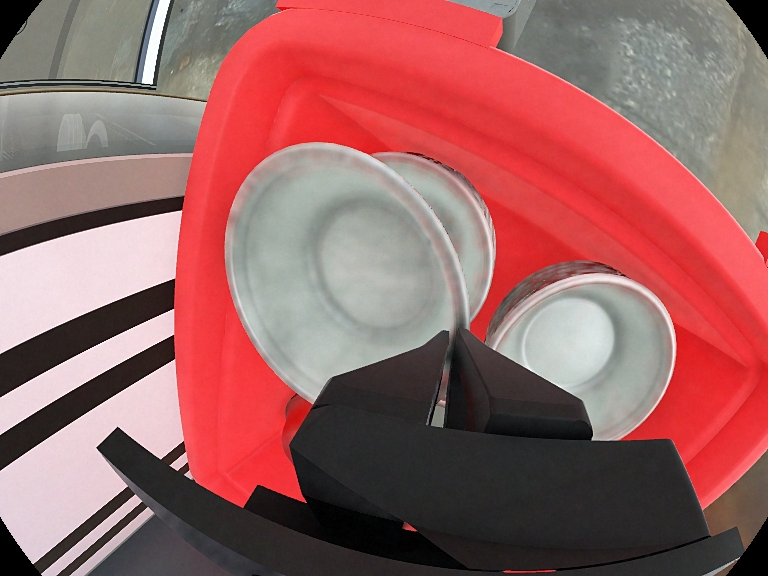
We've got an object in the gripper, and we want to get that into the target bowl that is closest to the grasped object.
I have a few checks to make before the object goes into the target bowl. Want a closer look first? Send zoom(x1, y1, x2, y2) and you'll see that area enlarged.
zoom(180, 70, 490, 380)
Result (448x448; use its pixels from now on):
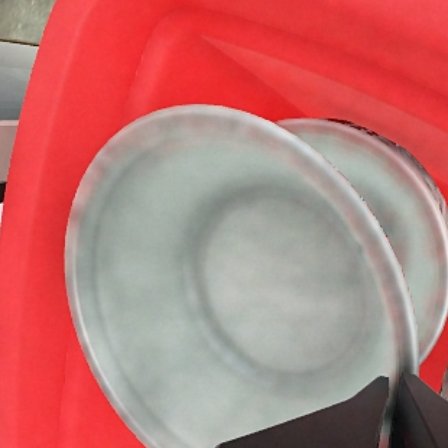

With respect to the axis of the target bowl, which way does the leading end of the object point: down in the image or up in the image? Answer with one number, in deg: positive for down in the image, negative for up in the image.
-4

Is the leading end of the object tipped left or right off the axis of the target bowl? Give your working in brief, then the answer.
Leading end at x=276, y=288
50 mm back along its center line: x=202, y=332
If it were straight, that would be at x=218, y=325
The difference has a component of 17.4 px left
At about 2.59 px/mm, that's 17.4 / 2.59 = 6.7 mm
Its back end leans asin(6.7 / 50) = 8° that way, so its leading end points right
So: Right

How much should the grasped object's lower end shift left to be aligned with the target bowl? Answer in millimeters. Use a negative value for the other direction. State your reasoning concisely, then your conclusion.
Leading end at x=276, y=288, target bowl at x=296, y=274
Gap along the axis ≈ 27.6 mm
Pushed straight in, it lands at x=299, y=274
Its miss has a component of 2.0 px right
Scale that way ≈ 1.96 px/mm
Offset = 2.0 / 1.96 = 1.0 mm
So: 1.0
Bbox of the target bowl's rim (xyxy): [180, 132, 439, 401]
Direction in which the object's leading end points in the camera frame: [0.47, -0.35, 0.81]
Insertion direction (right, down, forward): [0.35, -0.30, 0.89]
